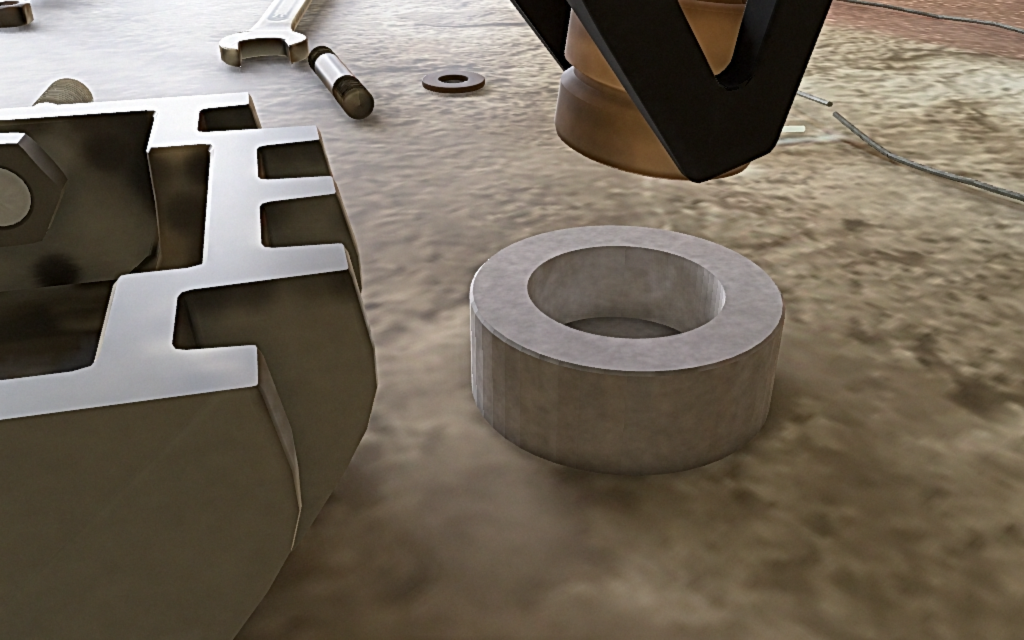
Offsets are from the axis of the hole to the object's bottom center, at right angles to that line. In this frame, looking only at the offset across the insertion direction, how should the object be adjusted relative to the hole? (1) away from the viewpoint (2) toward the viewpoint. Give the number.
2
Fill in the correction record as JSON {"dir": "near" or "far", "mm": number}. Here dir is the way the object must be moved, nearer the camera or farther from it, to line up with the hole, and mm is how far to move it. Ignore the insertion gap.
{"dir": "near", "mm": 4.6}
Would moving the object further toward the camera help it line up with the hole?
Yes
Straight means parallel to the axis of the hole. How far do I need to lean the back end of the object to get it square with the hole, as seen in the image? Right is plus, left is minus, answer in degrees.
-7°
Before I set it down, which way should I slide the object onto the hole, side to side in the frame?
Left
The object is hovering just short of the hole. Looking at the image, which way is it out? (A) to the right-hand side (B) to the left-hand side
A
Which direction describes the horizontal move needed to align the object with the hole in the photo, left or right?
Left
